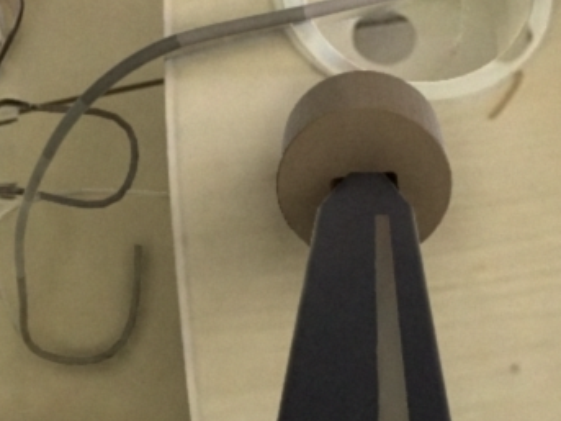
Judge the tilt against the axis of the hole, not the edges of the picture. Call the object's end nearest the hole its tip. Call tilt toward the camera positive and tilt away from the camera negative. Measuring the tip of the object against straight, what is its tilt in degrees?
-5°
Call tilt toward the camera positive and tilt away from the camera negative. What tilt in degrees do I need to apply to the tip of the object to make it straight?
+5°
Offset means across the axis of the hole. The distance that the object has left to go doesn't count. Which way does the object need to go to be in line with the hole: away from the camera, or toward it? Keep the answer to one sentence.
It needs to go away from the camera.
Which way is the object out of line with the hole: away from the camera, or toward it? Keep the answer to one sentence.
It is out of line toward the camera.
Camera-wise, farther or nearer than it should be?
Nearer
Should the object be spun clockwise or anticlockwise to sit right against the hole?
anticlockwise
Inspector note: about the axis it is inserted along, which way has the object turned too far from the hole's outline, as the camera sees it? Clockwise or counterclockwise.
clockwise
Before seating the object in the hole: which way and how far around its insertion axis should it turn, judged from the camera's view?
counterclockwise 7°
